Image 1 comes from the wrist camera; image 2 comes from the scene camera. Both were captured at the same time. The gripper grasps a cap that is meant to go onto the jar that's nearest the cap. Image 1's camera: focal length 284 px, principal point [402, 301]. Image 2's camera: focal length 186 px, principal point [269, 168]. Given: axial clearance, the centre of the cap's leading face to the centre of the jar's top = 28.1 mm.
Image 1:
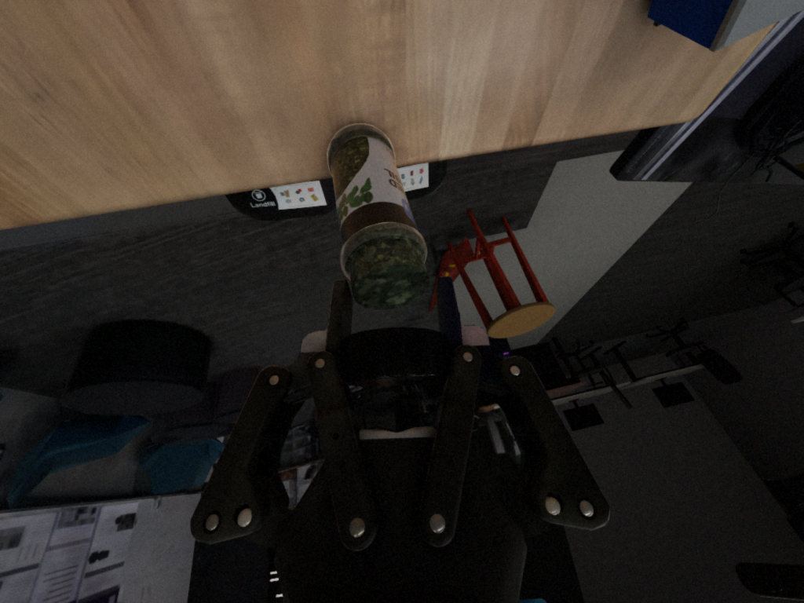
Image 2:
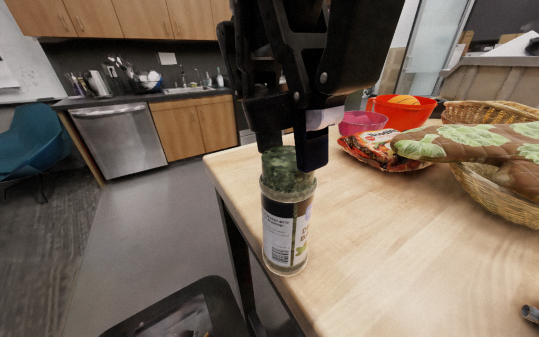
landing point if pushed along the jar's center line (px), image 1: [384, 292]
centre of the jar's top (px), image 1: [391, 289]
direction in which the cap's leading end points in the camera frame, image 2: [0.26, 0.85, 0.46]
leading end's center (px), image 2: [284, 118]
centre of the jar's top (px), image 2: [288, 156]
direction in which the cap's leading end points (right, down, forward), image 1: [-0.05, -0.94, 0.34]
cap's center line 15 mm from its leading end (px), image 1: [395, 372]
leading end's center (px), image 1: [394, 340]
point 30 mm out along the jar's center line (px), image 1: [403, 340]
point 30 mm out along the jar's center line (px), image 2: [289, 117]
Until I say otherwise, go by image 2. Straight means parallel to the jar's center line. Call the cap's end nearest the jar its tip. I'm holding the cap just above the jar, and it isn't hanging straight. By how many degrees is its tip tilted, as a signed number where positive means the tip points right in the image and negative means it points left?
14°
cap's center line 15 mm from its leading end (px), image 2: [278, 96]
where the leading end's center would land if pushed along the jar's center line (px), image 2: [283, 154]
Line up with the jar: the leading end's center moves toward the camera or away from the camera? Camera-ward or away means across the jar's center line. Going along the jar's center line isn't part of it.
toward
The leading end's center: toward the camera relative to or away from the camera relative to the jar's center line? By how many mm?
away, 2.4 mm
